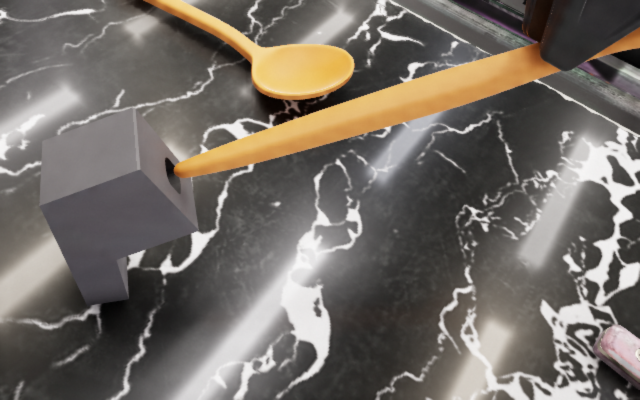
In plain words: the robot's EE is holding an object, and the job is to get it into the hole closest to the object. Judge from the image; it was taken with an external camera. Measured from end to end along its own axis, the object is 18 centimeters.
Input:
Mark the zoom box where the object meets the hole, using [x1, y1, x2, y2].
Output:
[140, 70, 270, 200]
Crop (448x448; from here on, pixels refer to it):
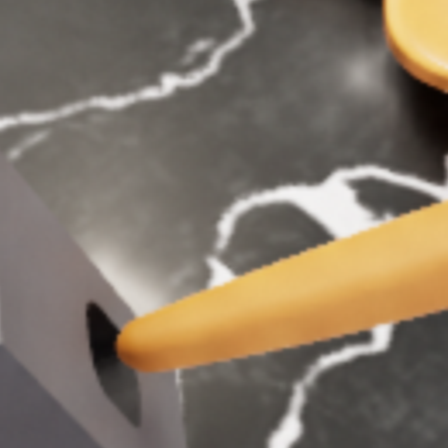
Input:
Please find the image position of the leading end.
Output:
[118, 353]
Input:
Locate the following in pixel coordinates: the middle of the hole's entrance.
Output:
[115, 364]
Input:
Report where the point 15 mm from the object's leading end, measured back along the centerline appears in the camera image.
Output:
[305, 295]
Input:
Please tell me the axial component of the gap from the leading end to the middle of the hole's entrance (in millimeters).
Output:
0.9
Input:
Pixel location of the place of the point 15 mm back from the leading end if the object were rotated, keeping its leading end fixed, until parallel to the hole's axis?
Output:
[301, 287]
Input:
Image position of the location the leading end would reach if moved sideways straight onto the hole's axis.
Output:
[126, 360]
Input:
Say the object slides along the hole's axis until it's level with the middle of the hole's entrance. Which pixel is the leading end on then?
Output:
[106, 357]
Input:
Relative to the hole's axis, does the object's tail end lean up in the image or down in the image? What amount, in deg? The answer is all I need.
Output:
3° down
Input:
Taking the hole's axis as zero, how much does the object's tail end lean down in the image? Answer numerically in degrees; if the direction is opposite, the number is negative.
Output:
+3
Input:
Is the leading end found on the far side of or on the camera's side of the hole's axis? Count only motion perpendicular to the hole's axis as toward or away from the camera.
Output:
camera's side
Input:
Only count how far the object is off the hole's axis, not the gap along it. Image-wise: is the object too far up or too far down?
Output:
Too far up
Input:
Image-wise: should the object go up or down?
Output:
Down
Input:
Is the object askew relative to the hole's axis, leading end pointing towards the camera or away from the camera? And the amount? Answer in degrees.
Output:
2° towards
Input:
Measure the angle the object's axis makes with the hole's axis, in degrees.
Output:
4
